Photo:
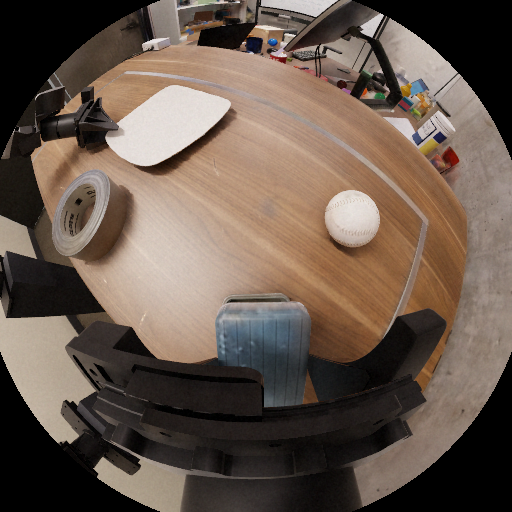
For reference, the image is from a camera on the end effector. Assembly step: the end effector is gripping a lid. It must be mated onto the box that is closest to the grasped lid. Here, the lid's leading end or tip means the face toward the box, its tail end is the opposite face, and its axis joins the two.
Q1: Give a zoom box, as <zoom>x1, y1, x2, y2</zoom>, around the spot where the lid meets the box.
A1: <zoom>180, 270, 400, 490</zoom>
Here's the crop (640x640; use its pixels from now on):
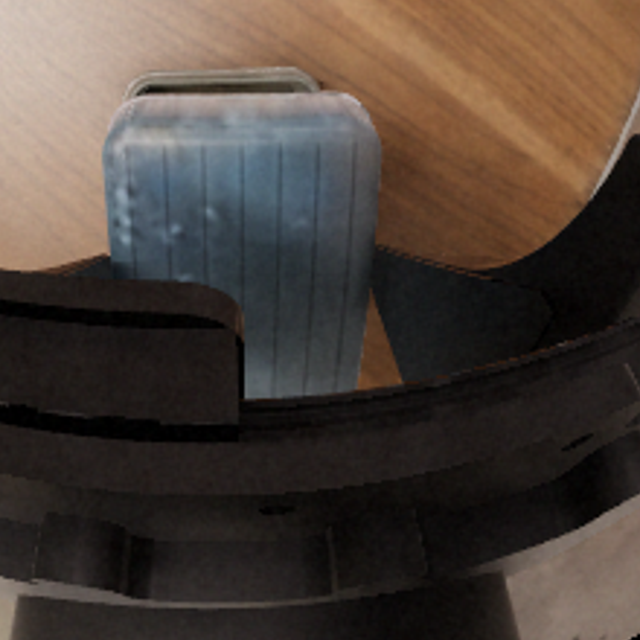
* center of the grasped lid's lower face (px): [241, 270]
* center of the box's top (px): [227, 223]
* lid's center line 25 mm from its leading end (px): [243, 315]
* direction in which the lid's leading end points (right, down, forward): [0.01, 0.01, 1.00]

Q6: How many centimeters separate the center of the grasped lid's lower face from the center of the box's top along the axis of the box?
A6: Hard to tell from this far: probably 2.9 to 5.2 cm. A closer look would settle it.
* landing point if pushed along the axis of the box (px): [229, 233]
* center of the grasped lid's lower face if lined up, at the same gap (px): [239, 258]

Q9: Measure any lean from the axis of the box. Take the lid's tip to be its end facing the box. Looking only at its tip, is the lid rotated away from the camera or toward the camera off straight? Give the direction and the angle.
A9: Toward the camera, 9°

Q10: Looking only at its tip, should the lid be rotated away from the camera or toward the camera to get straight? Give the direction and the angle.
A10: Away from the camera, 9°

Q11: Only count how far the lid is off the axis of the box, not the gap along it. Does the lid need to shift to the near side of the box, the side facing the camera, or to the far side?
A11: near

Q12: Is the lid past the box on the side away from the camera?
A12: Yes

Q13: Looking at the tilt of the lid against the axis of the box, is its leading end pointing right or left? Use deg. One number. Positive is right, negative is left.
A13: 8

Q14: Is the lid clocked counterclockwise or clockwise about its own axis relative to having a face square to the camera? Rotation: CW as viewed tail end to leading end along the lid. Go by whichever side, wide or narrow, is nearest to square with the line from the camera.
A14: clockwise
